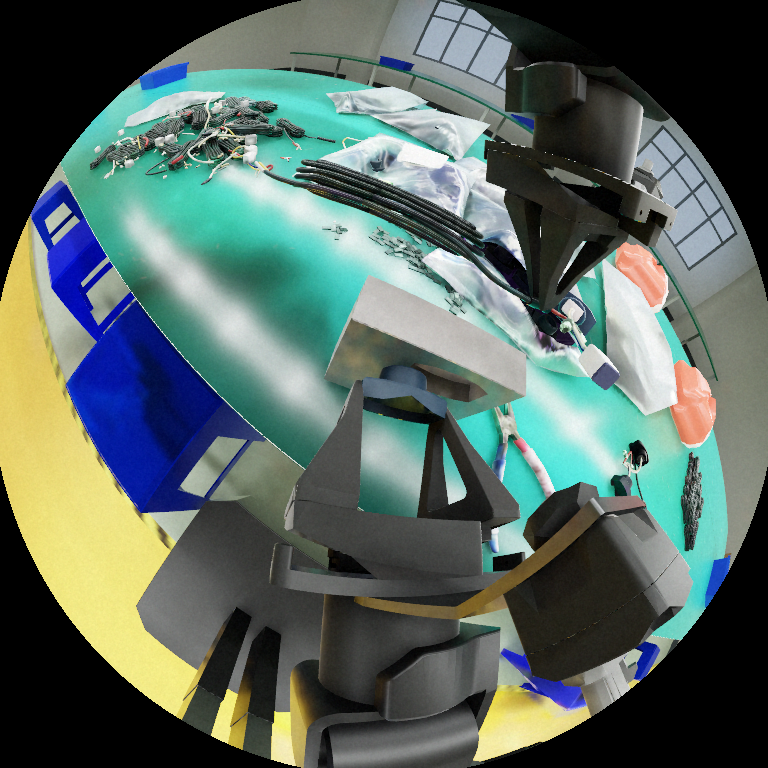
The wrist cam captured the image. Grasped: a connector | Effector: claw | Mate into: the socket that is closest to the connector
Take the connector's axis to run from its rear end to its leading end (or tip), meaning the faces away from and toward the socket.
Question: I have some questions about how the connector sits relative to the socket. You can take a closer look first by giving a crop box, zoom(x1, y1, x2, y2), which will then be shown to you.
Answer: zoom(270, 220, 540, 490)
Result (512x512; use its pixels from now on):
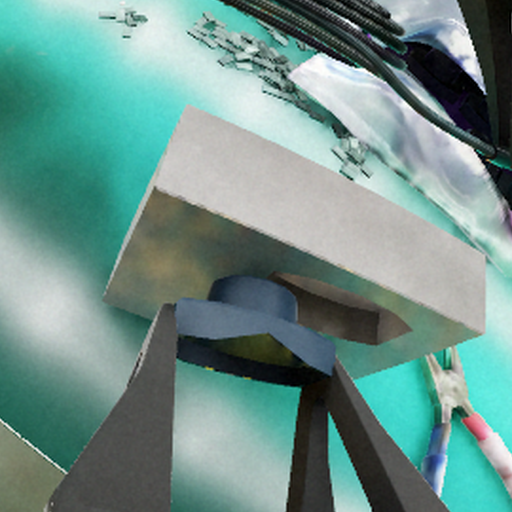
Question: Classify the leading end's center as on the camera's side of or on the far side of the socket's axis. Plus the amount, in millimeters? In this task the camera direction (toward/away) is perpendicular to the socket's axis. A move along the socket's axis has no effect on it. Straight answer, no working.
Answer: Camera's side, 14 mm
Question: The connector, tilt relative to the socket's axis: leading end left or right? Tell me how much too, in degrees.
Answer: Left, 4.0°
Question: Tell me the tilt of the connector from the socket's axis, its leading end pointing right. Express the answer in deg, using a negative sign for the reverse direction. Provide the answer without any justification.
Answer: -4.0
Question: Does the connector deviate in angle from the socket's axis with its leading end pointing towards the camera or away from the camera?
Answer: Towards
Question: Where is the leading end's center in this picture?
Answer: [254, 292]
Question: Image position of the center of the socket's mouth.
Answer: [331, 312]
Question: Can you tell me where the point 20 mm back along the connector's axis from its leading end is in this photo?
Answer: [245, 352]
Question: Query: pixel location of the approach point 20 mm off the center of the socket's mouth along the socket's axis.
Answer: [322, 368]
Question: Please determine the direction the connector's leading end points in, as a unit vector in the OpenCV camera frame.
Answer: [0.16, -0.91, 0.37]
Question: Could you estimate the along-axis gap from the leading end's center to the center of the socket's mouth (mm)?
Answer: 5 mm
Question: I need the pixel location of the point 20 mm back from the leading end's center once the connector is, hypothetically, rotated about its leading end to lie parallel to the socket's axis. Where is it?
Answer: [240, 351]
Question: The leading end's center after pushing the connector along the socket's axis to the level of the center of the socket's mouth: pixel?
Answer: [257, 279]
